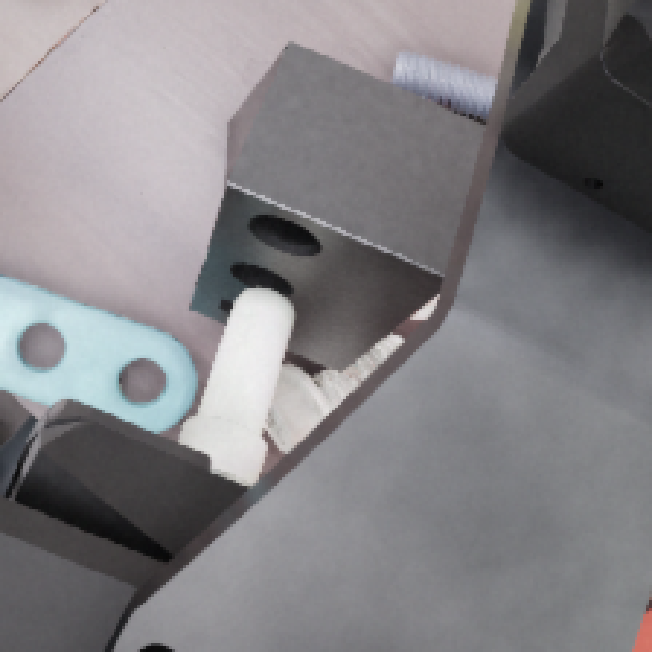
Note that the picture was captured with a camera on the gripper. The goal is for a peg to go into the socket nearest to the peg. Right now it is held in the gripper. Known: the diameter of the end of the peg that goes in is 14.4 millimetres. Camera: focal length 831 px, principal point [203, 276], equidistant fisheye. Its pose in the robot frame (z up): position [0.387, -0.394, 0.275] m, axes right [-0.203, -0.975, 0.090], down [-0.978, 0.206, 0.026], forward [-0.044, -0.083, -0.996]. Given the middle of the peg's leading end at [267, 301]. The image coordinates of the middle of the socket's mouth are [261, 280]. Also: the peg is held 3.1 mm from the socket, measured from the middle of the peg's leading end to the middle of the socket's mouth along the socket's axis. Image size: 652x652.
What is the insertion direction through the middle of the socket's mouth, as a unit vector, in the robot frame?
[0.76, -0.57, -0.32]
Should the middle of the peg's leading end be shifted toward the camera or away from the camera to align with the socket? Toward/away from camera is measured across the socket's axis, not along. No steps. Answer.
Toward
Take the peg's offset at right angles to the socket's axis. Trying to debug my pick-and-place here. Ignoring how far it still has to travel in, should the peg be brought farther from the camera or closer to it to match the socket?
Closer
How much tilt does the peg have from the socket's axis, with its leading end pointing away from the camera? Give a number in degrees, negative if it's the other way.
13
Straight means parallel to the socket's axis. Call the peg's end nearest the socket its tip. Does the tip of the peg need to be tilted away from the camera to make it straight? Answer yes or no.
no
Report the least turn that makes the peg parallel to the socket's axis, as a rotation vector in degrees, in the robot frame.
[-8, -10, -1]
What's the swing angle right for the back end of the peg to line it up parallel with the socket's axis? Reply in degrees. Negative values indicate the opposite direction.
-4
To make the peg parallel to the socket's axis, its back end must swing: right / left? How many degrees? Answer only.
Left, 4 degrees
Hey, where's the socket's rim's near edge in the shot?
[266, 268]
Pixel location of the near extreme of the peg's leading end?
[273, 286]
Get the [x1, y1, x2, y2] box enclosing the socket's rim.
[230, 263, 293, 296]
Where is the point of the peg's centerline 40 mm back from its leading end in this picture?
[219, 454]
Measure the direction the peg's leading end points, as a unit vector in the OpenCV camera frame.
[0.29, -0.79, 0.53]
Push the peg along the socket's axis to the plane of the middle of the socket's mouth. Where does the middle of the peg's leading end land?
[272, 289]
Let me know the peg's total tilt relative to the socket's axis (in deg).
13 degrees
